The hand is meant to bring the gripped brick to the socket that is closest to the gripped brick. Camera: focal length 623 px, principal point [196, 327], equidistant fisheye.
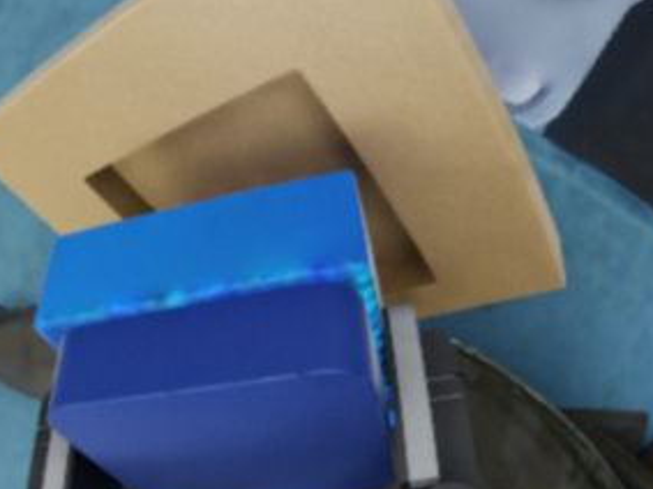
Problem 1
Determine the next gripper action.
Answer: Tilt the gripped brick's back end 14° left, pivoting on its leading end. Twist it 19° counterclockwise, as seen from its back end. Then slide it straight in.

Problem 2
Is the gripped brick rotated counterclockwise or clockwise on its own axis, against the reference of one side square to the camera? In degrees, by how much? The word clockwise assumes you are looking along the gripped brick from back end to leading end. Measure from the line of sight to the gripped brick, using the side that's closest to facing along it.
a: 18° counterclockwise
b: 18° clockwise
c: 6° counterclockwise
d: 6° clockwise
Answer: a
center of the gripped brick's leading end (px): [240, 294]
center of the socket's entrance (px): [259, 226]
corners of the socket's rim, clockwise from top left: [82, 179], [297, 67], [438, 282], [234, 330]
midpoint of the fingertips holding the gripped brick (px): [240, 357]
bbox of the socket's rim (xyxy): [82, 67, 438, 330]
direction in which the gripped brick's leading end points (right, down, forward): [0.05, -0.83, 0.56]
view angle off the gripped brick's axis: 53°
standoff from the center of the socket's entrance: 22.4 mm
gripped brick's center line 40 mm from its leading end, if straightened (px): [189, 448]
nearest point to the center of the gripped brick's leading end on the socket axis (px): [237, 293]
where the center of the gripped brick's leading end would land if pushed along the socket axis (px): [262, 227]
